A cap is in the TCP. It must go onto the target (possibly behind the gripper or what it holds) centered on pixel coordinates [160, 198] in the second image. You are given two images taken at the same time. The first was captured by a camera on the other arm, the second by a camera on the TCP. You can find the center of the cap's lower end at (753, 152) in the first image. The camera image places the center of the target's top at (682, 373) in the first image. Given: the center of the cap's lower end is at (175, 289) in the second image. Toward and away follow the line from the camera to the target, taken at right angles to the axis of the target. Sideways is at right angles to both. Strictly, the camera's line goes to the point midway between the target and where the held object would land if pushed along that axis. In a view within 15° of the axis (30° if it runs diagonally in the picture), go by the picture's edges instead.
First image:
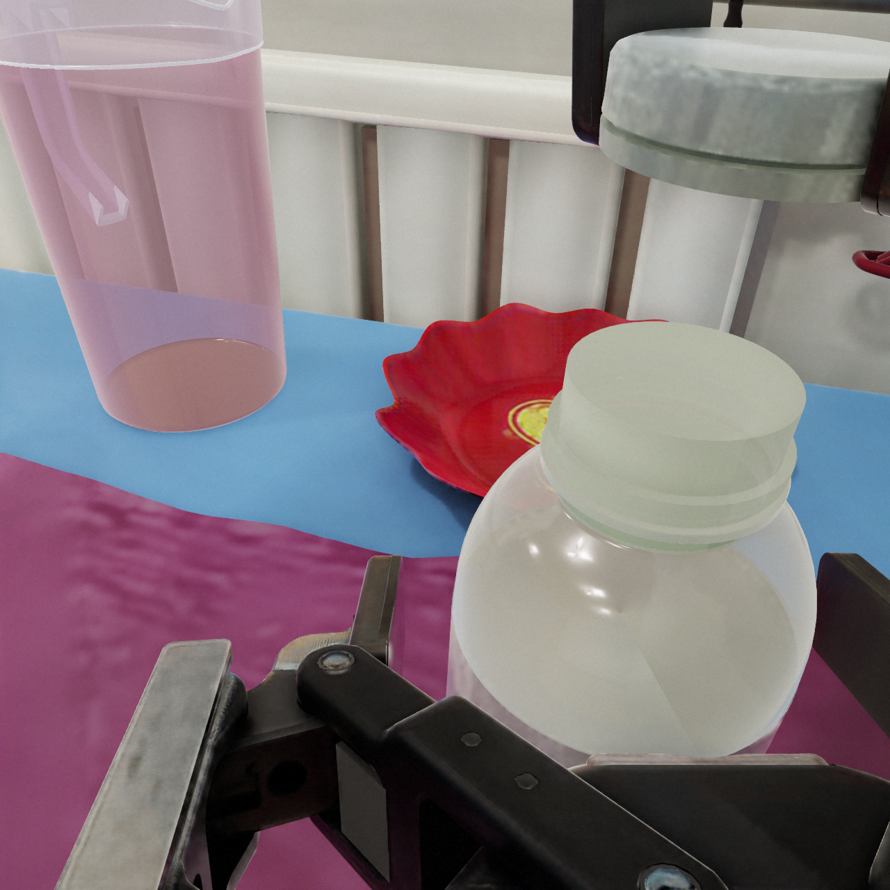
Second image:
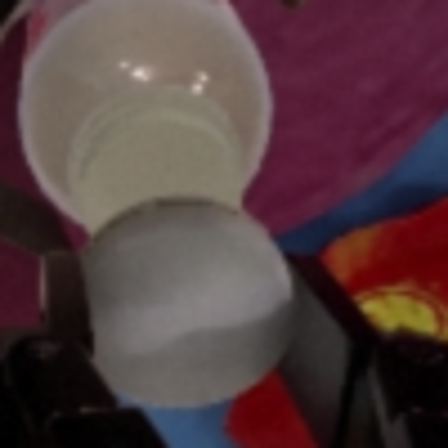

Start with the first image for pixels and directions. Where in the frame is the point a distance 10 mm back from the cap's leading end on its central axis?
(774, 66)
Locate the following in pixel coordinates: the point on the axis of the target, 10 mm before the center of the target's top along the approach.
(696, 313)
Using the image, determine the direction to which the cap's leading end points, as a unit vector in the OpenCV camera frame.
[-0.02, 0.81, 0.59]
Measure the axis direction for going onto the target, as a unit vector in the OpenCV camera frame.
[-0.01, 0.81, 0.59]
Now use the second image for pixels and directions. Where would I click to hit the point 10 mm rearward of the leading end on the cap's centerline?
(182, 318)
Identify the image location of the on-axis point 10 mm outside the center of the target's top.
(166, 219)
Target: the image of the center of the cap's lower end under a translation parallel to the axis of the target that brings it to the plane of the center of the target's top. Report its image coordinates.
(156, 212)
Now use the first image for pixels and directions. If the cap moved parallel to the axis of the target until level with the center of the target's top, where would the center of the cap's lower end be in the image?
(700, 368)
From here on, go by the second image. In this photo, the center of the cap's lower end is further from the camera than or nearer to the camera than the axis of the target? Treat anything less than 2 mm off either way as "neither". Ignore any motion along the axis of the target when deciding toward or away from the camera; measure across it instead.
Further
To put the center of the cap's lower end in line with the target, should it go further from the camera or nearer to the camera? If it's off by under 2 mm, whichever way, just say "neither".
Nearer
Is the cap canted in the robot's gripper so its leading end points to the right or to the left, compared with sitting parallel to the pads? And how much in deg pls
2 degrees right
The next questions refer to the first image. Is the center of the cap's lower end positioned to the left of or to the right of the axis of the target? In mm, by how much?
2.3 mm right
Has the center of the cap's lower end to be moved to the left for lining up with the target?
Yes
